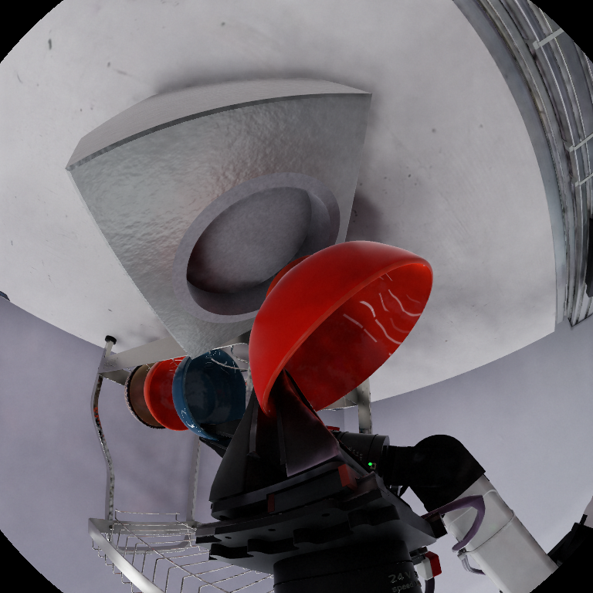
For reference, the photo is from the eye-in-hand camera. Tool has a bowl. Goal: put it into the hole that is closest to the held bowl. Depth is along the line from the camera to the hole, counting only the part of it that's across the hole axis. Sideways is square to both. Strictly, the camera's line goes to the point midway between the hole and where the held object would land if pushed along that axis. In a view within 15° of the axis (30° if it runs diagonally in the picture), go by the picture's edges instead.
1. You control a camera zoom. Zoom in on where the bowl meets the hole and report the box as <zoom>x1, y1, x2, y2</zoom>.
<zoom>160, 150, 420, 410</zoom>
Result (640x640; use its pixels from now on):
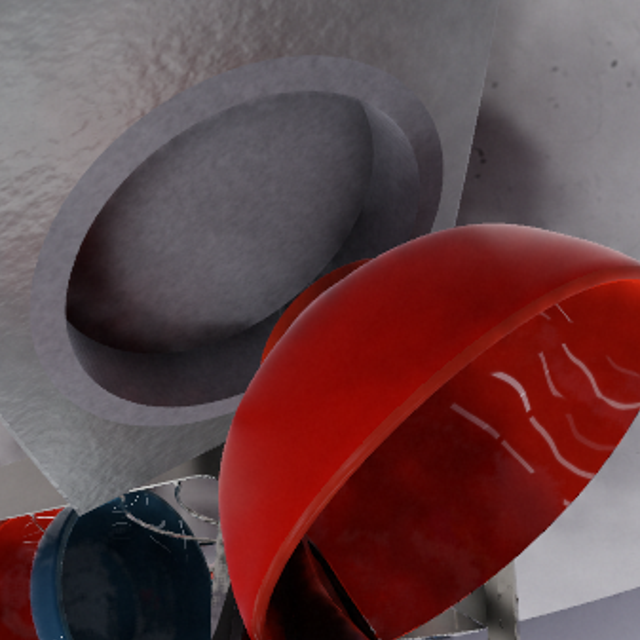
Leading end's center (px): [344, 340]
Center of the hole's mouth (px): [259, 272]
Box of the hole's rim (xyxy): [65, 91, 419, 406]
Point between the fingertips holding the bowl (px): [302, 578]
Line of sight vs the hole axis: 51.4°
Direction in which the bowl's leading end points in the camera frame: [-0.54, -0.60, 0.59]
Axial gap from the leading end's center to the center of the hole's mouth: 0.8 cm
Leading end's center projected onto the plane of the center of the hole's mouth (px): [328, 319]
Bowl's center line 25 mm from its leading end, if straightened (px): [401, 412]

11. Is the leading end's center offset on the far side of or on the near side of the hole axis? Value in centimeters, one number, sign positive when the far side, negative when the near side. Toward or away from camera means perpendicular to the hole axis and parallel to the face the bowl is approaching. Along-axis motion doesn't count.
3.3

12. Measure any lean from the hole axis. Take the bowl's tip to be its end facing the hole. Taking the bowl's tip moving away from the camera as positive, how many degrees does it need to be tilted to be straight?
-8.1°

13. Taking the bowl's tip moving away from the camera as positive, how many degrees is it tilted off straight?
8.1°
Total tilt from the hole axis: 8.9°
